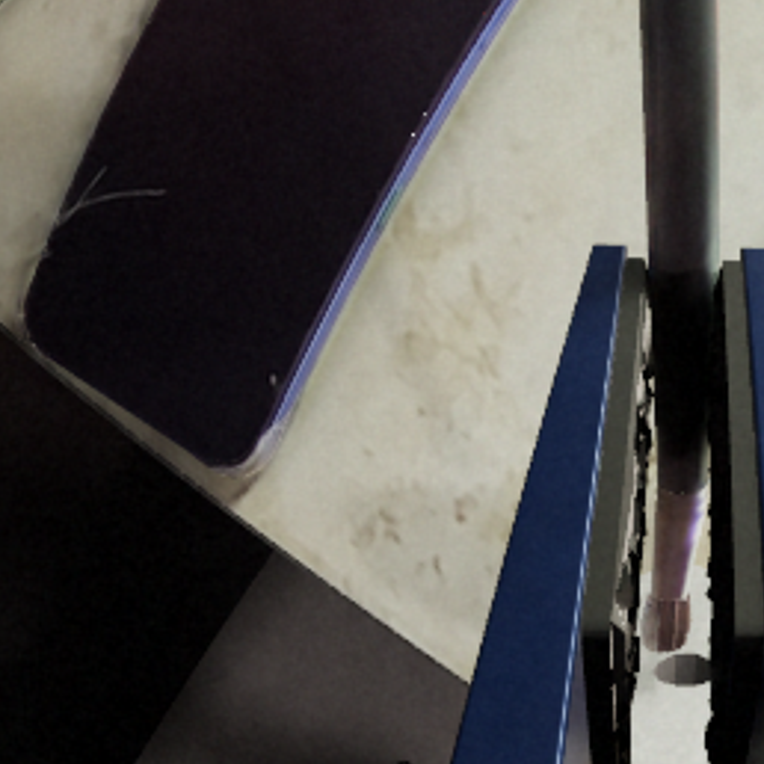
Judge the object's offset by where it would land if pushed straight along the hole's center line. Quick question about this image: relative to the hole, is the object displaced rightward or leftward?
It's displaced leftward.
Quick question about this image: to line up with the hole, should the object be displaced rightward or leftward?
It should be displaced rightward.
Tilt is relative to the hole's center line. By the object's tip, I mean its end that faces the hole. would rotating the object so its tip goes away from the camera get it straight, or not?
no
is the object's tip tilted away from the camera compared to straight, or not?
yes
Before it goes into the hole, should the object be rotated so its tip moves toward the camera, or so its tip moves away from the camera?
It should be rotated so its tip moves toward the camera.
